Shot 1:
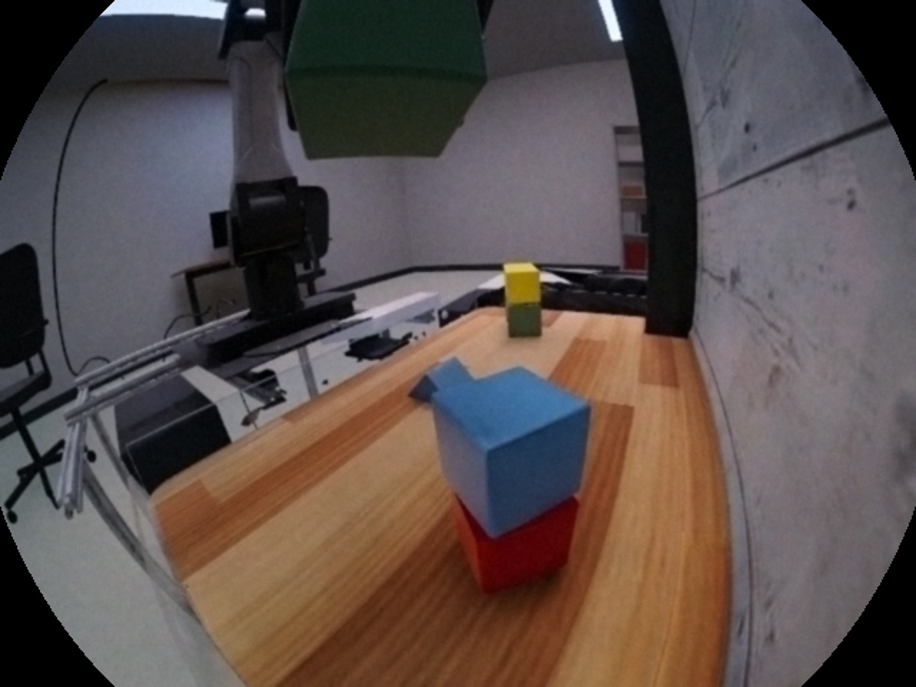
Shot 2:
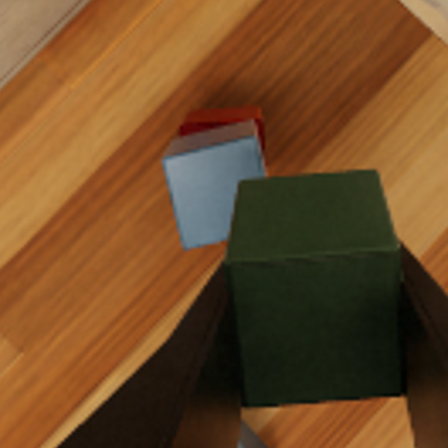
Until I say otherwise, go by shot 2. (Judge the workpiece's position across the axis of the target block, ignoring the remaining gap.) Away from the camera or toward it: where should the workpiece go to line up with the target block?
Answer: Away from it
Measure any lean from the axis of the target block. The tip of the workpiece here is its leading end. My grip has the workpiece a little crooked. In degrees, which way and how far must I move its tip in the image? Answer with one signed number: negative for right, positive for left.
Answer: 5.1°
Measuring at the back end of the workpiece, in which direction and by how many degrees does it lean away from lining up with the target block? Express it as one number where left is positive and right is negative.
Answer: +5.1°
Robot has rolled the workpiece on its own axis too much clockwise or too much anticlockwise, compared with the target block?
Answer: clockwise
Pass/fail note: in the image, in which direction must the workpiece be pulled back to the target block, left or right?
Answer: Left
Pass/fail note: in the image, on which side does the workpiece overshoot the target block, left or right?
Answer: Right
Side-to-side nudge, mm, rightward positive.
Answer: -22.6 mm
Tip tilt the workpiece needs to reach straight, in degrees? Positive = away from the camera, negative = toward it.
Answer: +12.2°
